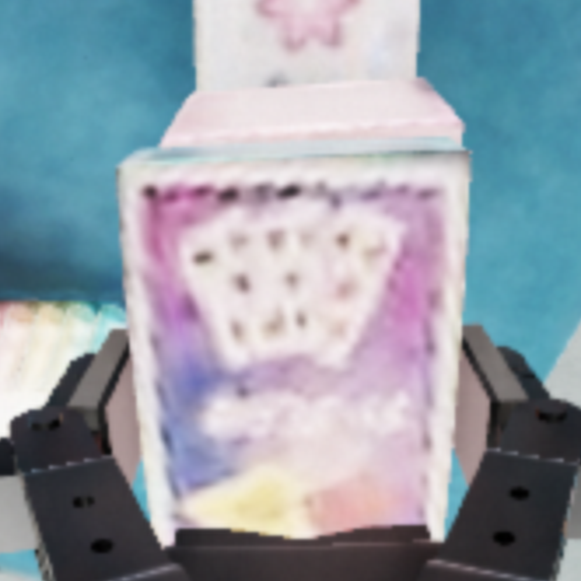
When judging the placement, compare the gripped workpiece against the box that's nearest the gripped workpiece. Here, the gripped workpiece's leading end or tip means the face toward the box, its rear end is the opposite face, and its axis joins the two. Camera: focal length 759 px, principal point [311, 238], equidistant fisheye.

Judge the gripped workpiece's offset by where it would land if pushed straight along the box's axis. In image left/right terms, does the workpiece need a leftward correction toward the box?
No

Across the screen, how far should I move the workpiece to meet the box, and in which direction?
2.1 mm to the right

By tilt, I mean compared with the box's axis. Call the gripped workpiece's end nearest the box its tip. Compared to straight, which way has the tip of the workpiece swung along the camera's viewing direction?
Away from the camera

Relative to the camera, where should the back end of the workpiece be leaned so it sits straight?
Away from the camera

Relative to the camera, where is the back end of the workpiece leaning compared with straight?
Toward the camera

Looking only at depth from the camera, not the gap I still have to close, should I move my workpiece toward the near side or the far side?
Toward the far side.
